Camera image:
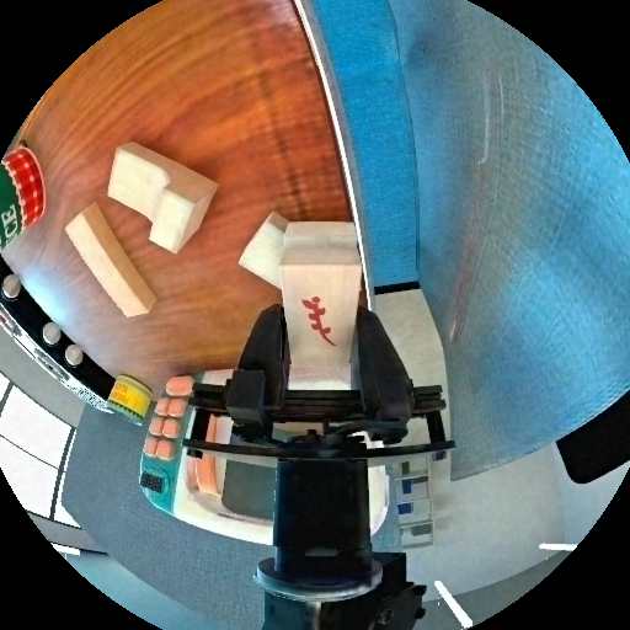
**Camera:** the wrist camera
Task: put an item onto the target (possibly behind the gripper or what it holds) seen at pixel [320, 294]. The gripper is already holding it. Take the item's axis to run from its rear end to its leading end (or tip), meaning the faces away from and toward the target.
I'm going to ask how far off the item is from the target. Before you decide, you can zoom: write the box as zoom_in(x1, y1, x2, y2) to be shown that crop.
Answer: zoom_in(220, 200, 410, 390)
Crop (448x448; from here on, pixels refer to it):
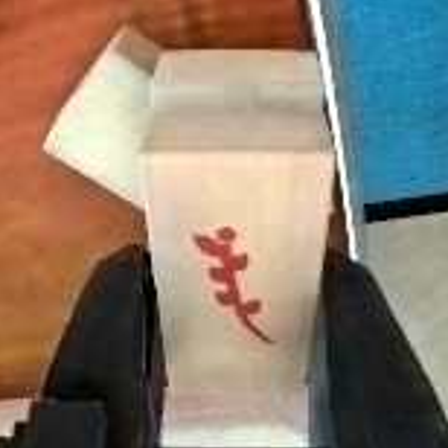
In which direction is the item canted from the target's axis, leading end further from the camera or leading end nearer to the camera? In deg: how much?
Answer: 4 degrees further
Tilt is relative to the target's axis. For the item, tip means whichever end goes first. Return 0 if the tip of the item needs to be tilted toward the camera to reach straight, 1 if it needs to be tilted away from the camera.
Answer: 0
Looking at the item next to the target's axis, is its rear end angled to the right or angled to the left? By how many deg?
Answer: 1 degree right
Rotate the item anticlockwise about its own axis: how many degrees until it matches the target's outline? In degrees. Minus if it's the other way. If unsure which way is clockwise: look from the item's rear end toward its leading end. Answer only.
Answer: 0
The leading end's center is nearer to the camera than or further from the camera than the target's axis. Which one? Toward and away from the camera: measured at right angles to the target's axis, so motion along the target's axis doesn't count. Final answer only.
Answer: further
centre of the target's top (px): [238, 222]
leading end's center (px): [237, 247]
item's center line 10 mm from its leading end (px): [237, 282]
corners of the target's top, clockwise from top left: [147, 84], [327, 85], [301, 320], [175, 318]
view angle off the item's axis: 40 degrees
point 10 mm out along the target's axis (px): [236, 258]
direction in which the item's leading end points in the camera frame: [0.02, -0.67, 0.74]
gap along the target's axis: 3.2 mm
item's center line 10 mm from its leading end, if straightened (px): [236, 285]
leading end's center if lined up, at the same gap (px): [237, 233]
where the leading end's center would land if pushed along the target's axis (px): [237, 237]
